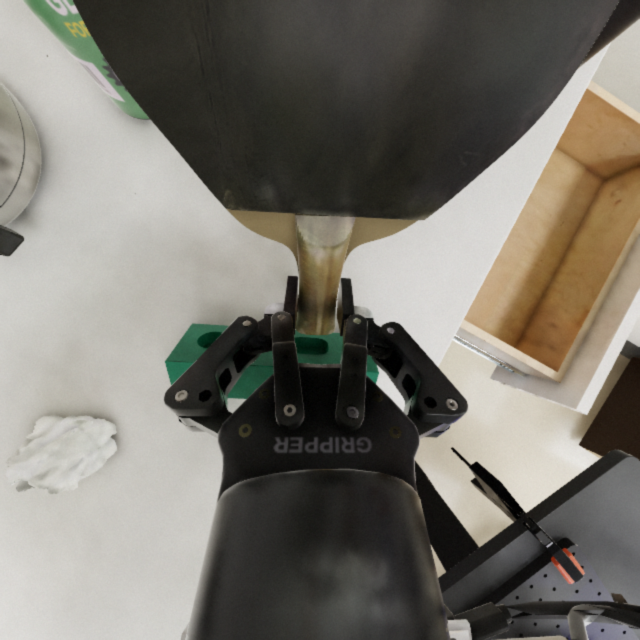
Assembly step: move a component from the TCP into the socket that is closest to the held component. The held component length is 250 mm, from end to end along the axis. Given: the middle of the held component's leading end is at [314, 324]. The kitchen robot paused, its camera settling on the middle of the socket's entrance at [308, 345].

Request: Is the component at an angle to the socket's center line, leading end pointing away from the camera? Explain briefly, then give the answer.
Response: If it were straight, the component would be seen about 58° from end-on
It's seen about 34° from end-on
Its tail end leans 58 - 34 = 24° toward the camera, so its leading end points away from the camera
=> Yes
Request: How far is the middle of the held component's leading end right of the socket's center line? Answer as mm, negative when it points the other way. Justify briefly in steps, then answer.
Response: Leading end at [314, 324], socket at [308, 345]
Gap along the axis ≈ 20.7 mm
Pushed straight in, it lands at [312, 345]
Its miss has a component of 3.9 px right
Scale that way ≈ 1.19 px/mm
Offset = 3.9 / 1.19 = 3.3 mm
=> 3.3
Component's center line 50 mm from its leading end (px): [319, 281]
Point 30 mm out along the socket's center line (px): [311, 314]
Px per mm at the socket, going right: 1.2
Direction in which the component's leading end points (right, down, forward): [-0.08, 0.58, 0.81]
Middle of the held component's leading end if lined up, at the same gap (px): [310, 324]
